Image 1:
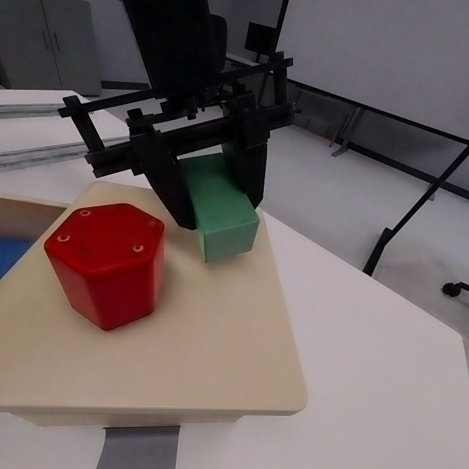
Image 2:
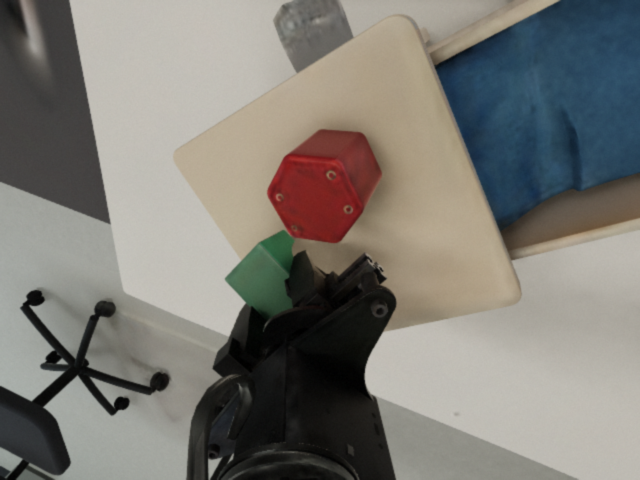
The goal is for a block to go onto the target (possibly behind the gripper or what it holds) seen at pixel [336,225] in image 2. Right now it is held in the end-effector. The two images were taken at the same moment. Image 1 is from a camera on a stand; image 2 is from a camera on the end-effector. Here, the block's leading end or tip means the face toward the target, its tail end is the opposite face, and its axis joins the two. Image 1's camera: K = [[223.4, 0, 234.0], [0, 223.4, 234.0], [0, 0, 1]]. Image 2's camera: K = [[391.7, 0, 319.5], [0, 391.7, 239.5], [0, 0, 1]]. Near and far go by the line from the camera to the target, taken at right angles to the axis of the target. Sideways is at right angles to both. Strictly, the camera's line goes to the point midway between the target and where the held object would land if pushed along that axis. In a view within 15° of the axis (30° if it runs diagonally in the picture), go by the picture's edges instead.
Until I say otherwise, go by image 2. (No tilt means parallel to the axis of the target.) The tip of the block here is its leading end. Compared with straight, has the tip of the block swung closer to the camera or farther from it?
farther
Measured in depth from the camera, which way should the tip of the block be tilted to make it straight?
Toward the camera
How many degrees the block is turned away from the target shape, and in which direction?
21° counterclockwise
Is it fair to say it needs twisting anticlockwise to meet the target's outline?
No
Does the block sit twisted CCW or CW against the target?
It sits twisted 21° CCW.
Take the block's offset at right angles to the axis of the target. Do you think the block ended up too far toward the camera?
No
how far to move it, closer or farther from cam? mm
closer, 31.5 mm
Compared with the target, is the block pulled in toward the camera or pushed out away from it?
Pushed out
